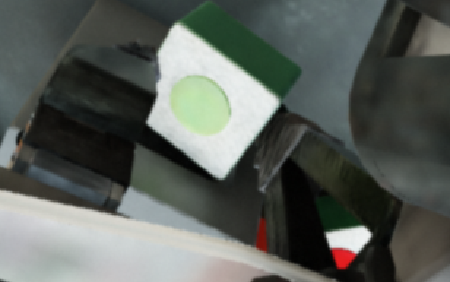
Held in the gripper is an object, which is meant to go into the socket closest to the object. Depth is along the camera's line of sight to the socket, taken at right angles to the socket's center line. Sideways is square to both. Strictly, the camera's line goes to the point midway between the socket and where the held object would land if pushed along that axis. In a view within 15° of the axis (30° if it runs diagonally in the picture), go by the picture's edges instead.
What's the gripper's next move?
Roll the object 16 degrees counterclockwise, as seen from its rear end. Then slide it straight in.
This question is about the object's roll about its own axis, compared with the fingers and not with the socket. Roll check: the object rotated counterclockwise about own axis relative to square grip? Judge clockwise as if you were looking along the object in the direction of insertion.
no
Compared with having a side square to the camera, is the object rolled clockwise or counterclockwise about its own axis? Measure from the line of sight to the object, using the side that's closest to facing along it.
clockwise
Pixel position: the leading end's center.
[187, 129]
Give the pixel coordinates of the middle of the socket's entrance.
[182, 136]
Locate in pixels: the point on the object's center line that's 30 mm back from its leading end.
[231, 62]
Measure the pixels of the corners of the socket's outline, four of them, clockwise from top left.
[138, 84], [242, 139], [231, 191], [115, 132]
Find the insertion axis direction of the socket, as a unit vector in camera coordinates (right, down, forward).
[-0.42, 0.71, 0.56]
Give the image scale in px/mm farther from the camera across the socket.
2.0
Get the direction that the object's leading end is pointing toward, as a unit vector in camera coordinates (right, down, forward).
[-0.43, 0.72, 0.55]
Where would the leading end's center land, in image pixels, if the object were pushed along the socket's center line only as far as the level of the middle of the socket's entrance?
[183, 136]
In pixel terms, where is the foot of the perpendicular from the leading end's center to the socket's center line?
[187, 128]
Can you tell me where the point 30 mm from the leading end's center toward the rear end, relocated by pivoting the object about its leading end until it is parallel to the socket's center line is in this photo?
[230, 63]
